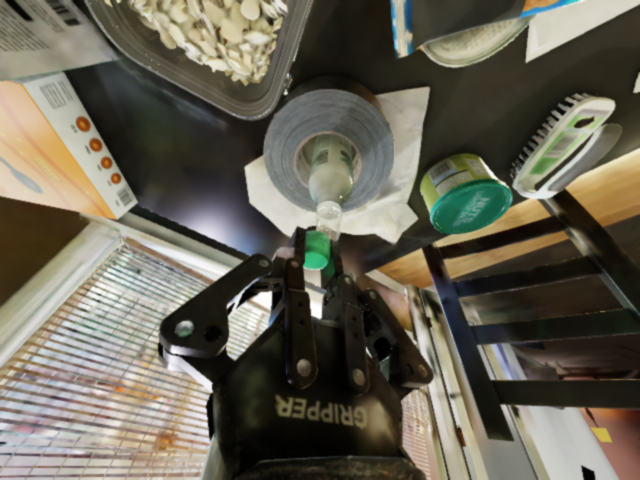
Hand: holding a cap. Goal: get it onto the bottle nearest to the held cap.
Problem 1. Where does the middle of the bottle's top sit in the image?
(327, 235)

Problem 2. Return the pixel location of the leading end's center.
(314, 240)

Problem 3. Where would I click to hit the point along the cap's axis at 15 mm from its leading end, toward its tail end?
(313, 255)

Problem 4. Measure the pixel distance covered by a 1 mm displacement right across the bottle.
1.2

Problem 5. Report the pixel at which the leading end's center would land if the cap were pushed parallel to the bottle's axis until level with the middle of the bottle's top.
(315, 236)

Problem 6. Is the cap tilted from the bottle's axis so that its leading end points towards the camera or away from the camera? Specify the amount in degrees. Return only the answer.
0.1° away

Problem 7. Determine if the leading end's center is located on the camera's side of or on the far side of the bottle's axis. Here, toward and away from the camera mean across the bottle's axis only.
far side

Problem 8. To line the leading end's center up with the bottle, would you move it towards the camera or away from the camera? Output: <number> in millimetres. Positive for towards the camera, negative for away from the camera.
3
